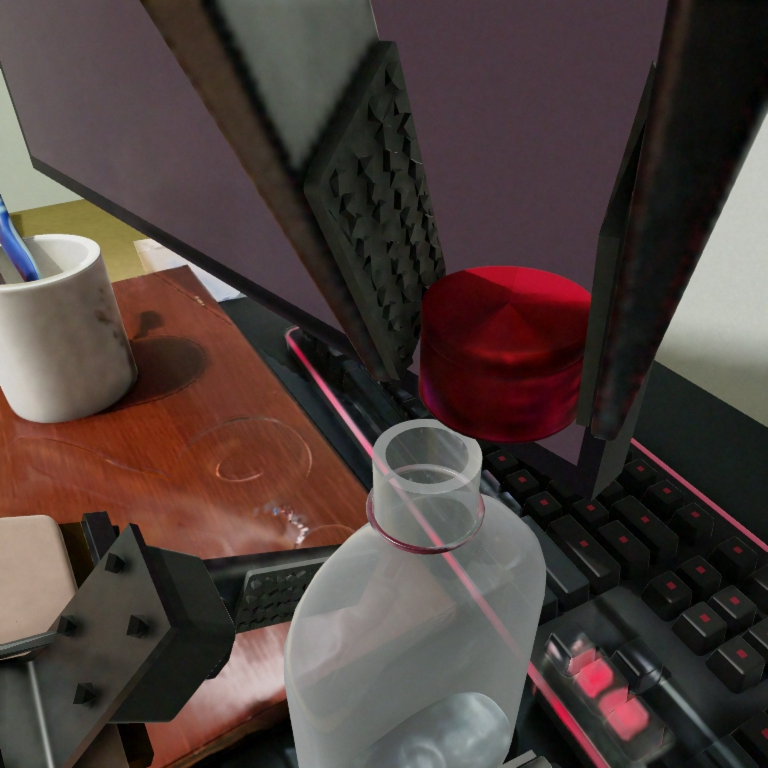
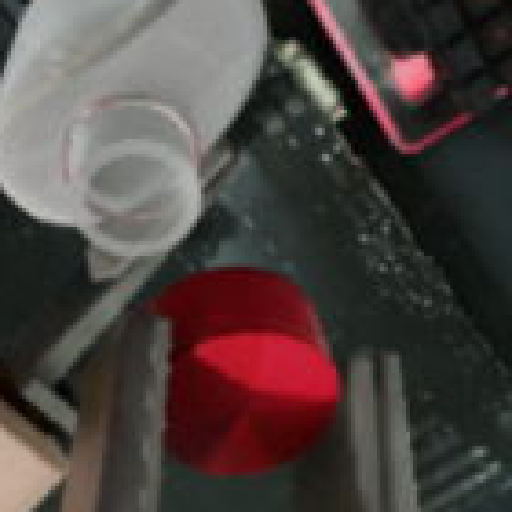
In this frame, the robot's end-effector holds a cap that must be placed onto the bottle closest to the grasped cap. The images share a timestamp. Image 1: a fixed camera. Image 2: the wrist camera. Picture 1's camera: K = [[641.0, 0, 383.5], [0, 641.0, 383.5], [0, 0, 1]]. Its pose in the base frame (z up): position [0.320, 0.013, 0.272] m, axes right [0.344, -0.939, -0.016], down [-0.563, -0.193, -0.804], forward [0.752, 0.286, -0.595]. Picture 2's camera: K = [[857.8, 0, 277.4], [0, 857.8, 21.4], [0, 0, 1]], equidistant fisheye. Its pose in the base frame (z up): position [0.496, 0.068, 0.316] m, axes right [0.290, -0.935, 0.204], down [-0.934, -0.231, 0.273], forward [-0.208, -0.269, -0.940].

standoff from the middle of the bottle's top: 28.9 mm
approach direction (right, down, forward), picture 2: [-0.20, -0.27, 0.94]
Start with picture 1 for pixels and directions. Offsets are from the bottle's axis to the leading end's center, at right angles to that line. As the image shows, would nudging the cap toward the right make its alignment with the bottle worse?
Yes
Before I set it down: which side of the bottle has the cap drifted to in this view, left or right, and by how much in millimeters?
Right, 13.8 millimeters
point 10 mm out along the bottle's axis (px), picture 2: (138,226)
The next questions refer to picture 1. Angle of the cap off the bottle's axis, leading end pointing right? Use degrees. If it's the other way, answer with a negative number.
0
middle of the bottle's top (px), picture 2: (135,200)
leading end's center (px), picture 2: (227,341)
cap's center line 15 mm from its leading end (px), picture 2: (242,399)
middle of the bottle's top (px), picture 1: (427,454)
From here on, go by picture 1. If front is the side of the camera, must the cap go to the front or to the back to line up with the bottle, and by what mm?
To the back, 12.0 mm.
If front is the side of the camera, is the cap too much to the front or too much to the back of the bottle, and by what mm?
Too much to the front, 12.0 mm.
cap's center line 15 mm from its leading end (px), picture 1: (507,317)
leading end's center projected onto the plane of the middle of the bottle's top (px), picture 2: (205,253)
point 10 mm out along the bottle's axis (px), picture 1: (428,420)
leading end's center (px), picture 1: (500,388)
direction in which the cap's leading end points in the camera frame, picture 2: [-0.20, -0.28, 0.94]
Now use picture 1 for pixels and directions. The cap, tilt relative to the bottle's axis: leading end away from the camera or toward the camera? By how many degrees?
0°
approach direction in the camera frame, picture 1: [0.02, 0.80, 0.59]
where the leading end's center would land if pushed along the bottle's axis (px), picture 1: (487,497)
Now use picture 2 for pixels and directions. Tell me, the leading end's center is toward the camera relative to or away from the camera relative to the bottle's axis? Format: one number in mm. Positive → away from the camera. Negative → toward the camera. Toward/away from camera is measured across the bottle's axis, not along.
14.4
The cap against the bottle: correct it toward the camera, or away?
toward the camera
